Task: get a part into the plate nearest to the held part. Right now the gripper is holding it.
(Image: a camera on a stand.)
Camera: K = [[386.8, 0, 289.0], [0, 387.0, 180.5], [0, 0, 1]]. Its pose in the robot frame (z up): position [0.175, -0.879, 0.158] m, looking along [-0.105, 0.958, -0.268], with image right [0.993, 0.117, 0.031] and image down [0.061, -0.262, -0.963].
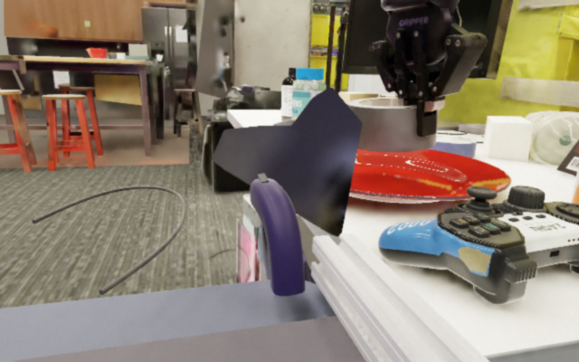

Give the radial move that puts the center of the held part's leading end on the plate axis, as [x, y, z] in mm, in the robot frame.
[-1.9, -10.4, 0.0]
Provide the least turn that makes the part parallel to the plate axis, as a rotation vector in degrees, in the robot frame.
[-3, 4, 0]
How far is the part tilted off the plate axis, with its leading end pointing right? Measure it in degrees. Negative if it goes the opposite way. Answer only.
4
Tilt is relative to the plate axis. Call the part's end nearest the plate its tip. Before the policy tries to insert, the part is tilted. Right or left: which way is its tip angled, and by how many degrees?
Right, 4 degrees
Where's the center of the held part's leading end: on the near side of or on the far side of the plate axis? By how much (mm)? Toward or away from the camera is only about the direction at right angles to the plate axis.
Can't tell exactly from this view: somewhere between 7.0 mm to the near side and 17.0 mm to the far side. I'd look again from closer, or from another side.
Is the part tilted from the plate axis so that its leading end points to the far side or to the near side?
far side
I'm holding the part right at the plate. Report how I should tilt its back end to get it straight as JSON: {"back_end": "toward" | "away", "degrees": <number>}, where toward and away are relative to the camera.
{"back_end": "away", "degrees": 4}
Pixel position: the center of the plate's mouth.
[387, 163]
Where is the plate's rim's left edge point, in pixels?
[285, 154]
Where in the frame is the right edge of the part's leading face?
[436, 142]
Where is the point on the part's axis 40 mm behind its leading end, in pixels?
[391, 107]
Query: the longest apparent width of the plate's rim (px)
226 px
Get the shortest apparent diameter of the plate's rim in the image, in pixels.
47 px
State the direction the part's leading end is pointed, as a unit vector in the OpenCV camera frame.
[0.05, 0.95, 0.31]
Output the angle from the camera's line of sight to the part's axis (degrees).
77°
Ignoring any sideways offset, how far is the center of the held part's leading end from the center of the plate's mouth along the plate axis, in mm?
23.7 mm
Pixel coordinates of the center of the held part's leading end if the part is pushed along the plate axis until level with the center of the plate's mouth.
[388, 161]
